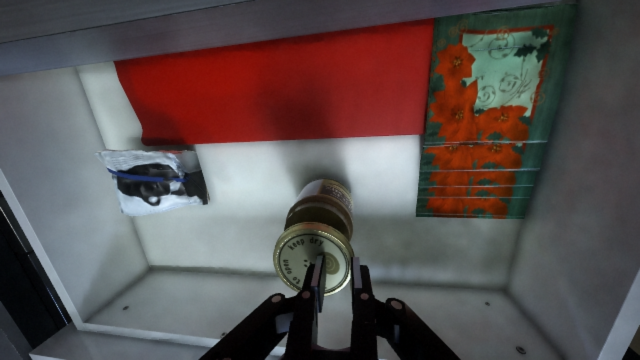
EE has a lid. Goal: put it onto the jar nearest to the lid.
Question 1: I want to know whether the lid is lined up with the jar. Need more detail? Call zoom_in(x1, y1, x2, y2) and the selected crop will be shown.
zoom_in(250, 200, 380, 330)
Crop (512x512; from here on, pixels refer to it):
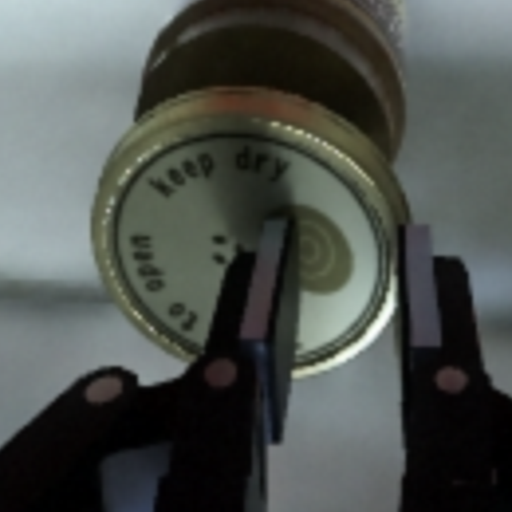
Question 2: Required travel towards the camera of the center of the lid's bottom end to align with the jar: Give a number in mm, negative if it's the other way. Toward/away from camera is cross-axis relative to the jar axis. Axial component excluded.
6.8
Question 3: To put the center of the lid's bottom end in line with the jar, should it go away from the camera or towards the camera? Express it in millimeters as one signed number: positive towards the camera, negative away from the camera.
6.8
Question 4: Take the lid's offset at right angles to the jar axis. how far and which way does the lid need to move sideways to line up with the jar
3.6 mm left
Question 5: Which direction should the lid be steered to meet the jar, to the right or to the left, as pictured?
It should be steered to the left.
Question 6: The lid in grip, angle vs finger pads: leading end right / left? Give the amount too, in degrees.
Can't tell exactly from this view: probably between 12° left and 18° right. I'd look again from closer, or from another side.
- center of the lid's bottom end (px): [251, 228]
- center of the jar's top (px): [259, 144]
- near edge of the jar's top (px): [292, 29]
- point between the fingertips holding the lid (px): [349, 256]
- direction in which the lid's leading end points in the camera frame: [0.14, -0.29, 0.95]
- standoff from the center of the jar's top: 22.8 mm
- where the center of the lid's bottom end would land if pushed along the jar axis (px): [267, 170]
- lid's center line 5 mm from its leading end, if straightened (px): [247, 243]
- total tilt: 1°
